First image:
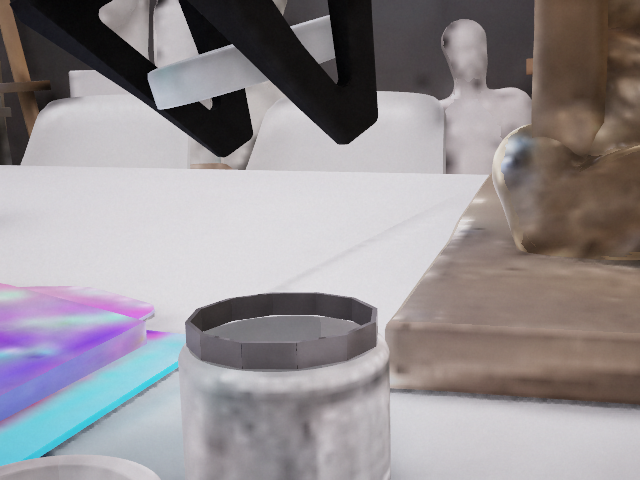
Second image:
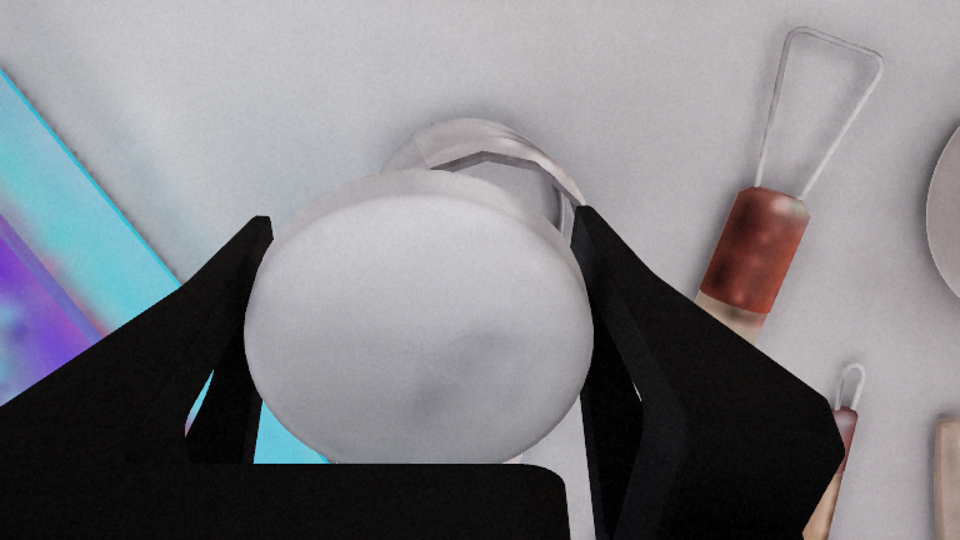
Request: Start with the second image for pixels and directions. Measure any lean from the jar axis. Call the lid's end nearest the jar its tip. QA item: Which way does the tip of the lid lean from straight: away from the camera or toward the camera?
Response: The tip leans 12° toward the camera.
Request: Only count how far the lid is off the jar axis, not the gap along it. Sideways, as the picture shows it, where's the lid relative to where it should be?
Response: Too far left
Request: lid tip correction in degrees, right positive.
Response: -10
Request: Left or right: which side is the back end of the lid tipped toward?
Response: Left
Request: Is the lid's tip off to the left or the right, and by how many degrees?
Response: The right, 10°
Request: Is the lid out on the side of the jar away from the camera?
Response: No
